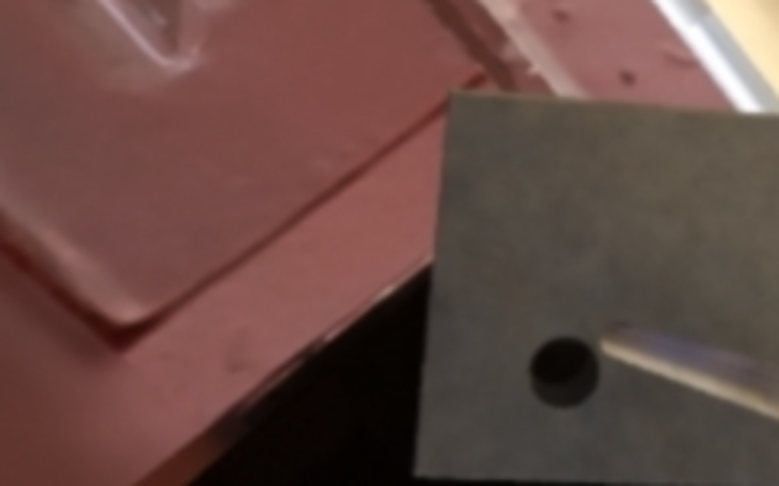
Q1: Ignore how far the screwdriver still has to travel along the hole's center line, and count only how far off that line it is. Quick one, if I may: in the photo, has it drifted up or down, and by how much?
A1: Up, 5.7 mm

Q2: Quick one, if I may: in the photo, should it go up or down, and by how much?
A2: Down, 5.7 mm

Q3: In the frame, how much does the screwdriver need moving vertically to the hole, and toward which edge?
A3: 5.7 mm, toward the bottom edge

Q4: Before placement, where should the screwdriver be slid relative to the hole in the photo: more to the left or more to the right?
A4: It should be slid more to the left.

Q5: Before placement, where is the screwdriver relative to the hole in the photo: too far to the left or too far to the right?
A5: It's too far to the right.

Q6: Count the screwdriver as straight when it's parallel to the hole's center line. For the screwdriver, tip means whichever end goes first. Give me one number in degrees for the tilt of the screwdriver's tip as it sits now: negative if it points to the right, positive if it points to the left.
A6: +14°

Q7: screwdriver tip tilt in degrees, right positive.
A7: -14
